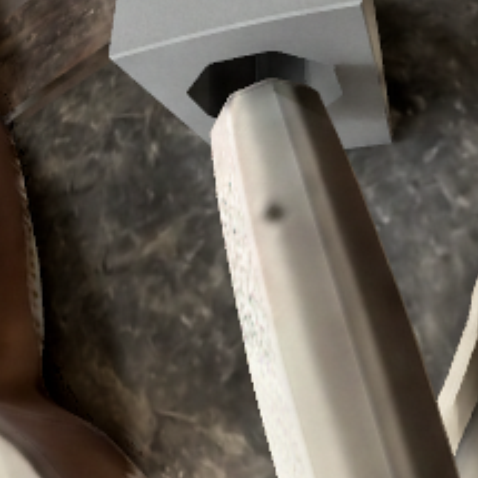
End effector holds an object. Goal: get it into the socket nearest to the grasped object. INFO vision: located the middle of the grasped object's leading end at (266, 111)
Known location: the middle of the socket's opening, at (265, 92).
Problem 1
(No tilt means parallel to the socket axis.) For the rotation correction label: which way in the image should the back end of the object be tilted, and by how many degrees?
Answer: Left, 10°
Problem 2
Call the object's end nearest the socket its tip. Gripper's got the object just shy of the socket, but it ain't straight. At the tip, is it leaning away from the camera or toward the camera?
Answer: Away
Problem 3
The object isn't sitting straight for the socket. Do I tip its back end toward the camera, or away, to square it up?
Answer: Away
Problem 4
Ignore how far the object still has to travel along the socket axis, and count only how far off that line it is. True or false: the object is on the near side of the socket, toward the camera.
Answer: True
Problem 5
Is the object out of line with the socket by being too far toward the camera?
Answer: Yes
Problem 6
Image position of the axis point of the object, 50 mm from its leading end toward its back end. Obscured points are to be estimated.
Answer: (337, 361)
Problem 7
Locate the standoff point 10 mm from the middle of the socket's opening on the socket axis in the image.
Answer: (267, 137)
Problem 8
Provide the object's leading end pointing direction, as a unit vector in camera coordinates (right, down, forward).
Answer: [-0.26, -0.85, 0.46]
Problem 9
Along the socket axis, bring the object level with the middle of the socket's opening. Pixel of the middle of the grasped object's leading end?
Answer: (266, 88)
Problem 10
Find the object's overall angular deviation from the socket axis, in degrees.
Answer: 18 degrees
